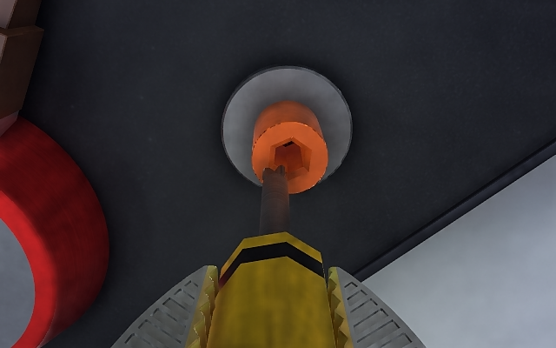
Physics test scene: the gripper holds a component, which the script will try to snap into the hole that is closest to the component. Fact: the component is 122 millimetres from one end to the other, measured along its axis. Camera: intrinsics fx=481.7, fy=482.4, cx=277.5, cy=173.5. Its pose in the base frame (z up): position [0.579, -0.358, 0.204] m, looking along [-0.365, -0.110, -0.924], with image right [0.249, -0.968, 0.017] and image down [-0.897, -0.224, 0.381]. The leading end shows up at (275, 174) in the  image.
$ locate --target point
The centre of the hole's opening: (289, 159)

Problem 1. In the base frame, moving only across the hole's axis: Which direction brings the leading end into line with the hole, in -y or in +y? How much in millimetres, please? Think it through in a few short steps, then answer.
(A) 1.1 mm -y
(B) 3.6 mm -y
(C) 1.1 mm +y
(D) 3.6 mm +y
Move right ≈ 5.6 mm, along [0.32, -0.95, 0.00]
Move away from the camera ≈ -5.4 mm, along [-0.95, -0.32, 0.00]
y: 5.6 × -0.95 + -5.4 × -0.32 = -3.6 mm
Final answer: B
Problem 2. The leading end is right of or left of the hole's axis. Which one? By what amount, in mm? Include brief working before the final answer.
Leading end at (275, 174), hole at (289, 159)
Gap along the axis ≈ 0.3 mm
Pushed straight in, it lands at (275, 174)
Its miss has a component of 15.4 px left
Scale that way ≈ 2.74 px/mm
Offset = 15.4 / 2.74 = 5.6 mm
Final answer: left, 5.6 mm
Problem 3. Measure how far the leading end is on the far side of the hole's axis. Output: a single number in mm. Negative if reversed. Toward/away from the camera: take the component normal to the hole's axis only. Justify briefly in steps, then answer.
Leading end at (275, 174), hole at (289, 159)
Gap along the axis ≈ 0.3 mm
Pushed straight in, it lands at (275, 174)
Its miss has a component of 13.9 px away from the camera
Scale that way ≈ 2.55 px/mm
Offset = 13.9 / 2.55 = 5.5 mm
Final answer: 5.5
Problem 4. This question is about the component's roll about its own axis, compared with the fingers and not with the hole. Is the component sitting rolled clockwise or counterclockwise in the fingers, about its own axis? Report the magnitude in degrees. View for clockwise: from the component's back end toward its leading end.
counterclockwise, 11°
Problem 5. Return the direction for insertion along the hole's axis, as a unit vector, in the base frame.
[0.00, 0.00, -1.00]
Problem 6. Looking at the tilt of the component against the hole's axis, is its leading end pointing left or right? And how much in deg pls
right, 1°
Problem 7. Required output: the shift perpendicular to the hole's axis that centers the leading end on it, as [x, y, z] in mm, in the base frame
[6.9, -3.6, 0.0]
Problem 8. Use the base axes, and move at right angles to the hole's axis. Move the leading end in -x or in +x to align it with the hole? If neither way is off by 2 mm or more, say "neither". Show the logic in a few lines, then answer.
Move right ≈ 5.6 mm, along [0.32, -0.95, 0.00]
Move away from the camera ≈ -5.4 mm, along [-0.95, -0.32, 0.00]
x: 5.6 × 0.32 + -5.4 × -0.95 = 6.9 mm
Final answer: +x
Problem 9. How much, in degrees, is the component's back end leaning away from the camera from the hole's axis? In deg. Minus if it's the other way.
0
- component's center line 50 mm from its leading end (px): (274, 244)
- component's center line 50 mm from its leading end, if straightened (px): (277, 244)
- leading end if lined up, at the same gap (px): (289, 159)
